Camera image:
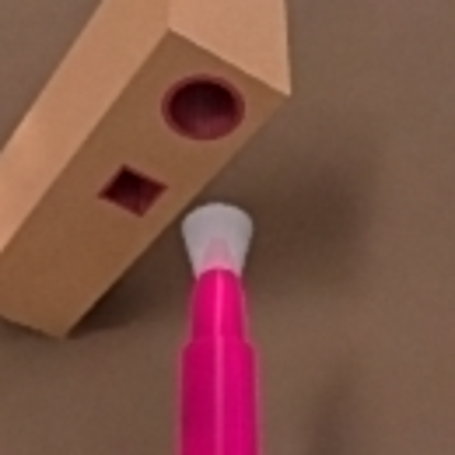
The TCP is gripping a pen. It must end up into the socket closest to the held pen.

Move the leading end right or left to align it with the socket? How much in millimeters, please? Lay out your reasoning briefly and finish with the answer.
Leading end at x=217, y=221, socket at x=203, y=108
Gap along the axis ≈ 33.5 mm
Pushed straight in, it lands at x=217, y=114
Its miss has a component of 14.1 px right
Scale that way ≈ 4.3 px/mm
Offset = 14.1 / 4.3 = 3.3 mm
Final answer: 3.3 mm left
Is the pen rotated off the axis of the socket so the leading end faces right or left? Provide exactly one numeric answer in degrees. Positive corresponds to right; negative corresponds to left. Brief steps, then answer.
Leading end at x=217, y=221
50 mm back along its center line: x=218, y=422
If it were straight, that would be at x=218, y=421
The difference has a component of 0.7 px right
At about 5.31 px/mm, that's 0.7 / 5.31 = 0.1 mm
Its tail end leans asin(0.1 / 50) = 0° that way
Final answer: 0
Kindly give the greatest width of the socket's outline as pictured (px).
68
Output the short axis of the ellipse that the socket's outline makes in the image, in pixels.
53
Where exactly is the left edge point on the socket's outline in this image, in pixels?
x=168, y=108
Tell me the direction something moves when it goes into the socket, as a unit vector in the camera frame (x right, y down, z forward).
[0.00, -0.85, 0.53]
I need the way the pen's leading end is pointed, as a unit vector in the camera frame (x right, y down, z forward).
[0.00, -0.85, 0.52]
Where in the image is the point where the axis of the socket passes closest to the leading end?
x=202, y=216
